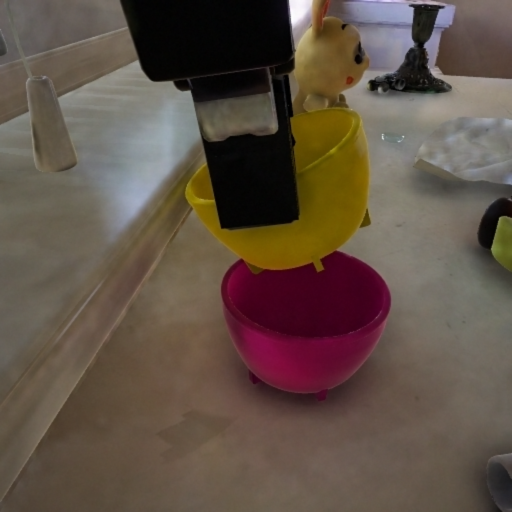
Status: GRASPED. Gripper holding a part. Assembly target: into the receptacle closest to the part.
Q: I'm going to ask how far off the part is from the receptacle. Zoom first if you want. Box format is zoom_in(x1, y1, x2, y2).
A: zoom_in(170, 80, 480, 390)
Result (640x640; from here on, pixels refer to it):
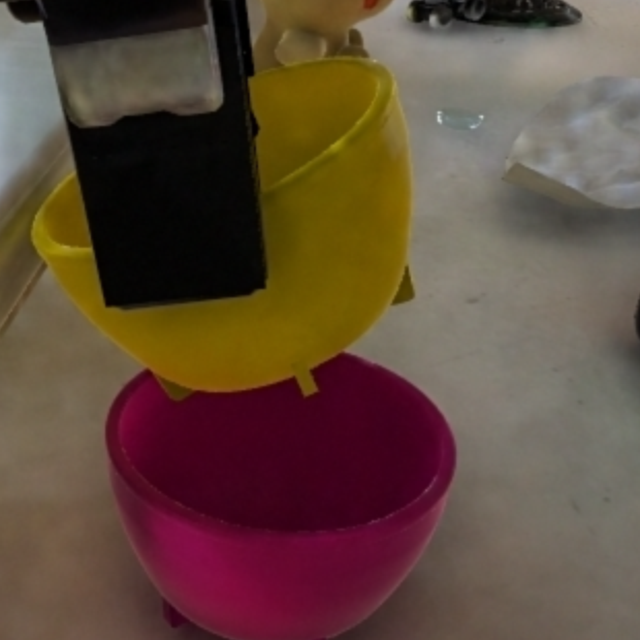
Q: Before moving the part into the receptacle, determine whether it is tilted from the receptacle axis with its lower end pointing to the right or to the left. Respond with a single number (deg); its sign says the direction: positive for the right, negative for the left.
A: 25
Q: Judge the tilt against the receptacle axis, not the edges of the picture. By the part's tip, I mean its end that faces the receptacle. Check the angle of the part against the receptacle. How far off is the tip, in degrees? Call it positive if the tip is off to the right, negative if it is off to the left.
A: +25°
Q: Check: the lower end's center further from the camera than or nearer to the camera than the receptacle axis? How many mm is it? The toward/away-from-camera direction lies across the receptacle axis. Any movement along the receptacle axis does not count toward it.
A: further, 6 mm
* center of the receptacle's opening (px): (279, 425)
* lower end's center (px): (284, 330)
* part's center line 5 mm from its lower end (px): (273, 306)
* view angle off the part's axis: 62 degrees
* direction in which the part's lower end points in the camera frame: [0.41, 0.79, 0.46]
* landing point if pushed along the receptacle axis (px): (277, 404)
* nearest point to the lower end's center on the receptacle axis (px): (286, 349)
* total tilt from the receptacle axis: 25 degrees
